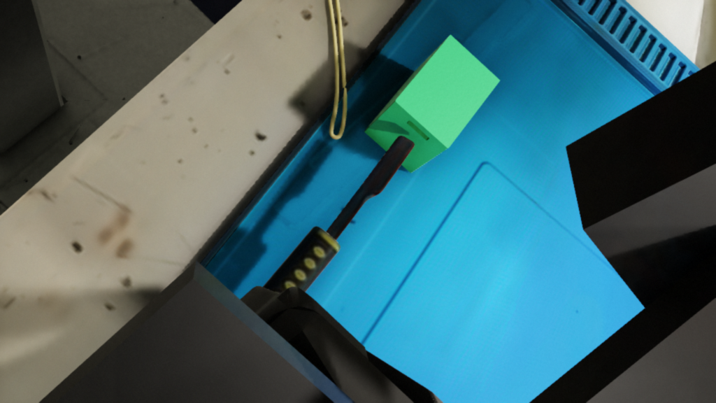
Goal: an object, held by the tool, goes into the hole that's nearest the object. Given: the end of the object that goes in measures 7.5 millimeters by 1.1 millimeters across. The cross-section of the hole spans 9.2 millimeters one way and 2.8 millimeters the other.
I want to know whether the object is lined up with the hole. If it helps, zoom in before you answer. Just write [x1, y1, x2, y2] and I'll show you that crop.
[340, 110, 440, 210]
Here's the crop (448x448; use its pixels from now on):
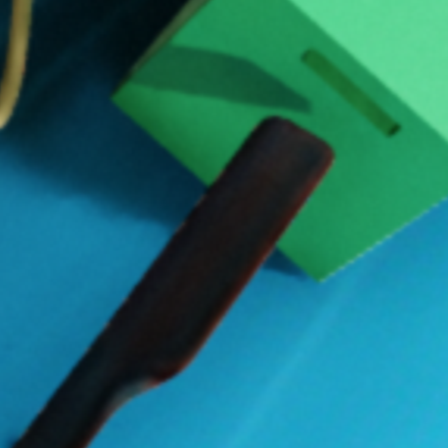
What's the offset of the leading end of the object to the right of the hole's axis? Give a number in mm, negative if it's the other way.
-0.7
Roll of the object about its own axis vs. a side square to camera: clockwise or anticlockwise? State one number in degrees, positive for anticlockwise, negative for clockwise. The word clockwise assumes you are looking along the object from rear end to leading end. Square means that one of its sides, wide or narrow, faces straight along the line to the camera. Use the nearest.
-3
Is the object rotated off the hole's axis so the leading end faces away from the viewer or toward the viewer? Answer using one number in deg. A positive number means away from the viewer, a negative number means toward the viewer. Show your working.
Leading end at [309, 129]
20 mm back along its center line: [152, 321]
If it were straight, that would be at [158, 319]
The difference has a component of 5.6 px away from the viewer
At about 5.62 px/mm, that's 5.6 / 5.62 = 1.0 mm
Its rear end leans asin(1.0 / 20) = 3° that way, so its leading end points toward the viewer
Answer: -3
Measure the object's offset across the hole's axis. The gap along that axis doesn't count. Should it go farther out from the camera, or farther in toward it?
Farther in toward the camera, 2.1 mm.
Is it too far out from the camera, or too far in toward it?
Too far out from the camera, 2.1 mm.
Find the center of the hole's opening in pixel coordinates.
[351, 92]
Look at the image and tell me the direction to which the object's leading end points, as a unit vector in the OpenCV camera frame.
[0.60, -0.73, 0.33]
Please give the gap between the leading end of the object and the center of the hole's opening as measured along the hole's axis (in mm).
3.5
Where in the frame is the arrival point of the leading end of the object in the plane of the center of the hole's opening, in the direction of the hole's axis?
[335, 97]
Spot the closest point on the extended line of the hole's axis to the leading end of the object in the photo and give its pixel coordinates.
[325, 124]
